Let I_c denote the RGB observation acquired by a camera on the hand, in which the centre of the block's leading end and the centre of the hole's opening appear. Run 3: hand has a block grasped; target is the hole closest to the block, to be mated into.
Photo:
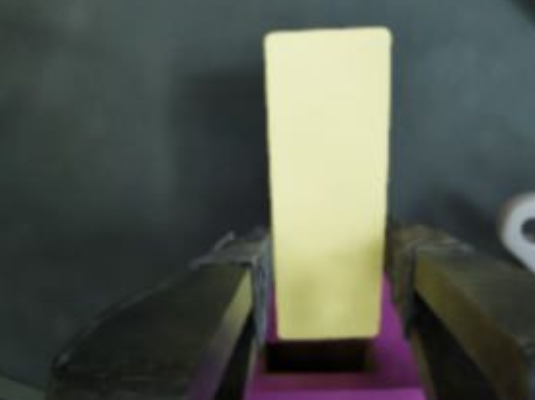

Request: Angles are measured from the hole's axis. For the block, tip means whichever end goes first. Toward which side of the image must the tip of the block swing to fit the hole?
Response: Left

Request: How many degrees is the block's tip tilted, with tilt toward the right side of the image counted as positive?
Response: 3.6°

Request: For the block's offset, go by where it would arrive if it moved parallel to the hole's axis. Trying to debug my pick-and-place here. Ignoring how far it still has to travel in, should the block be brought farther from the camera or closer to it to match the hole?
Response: Closer

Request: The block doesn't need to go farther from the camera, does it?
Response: No, it doesn't.

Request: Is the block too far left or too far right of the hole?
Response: right

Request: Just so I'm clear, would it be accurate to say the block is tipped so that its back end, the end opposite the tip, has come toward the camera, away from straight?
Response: No

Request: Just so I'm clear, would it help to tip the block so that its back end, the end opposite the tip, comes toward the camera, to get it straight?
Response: Yes
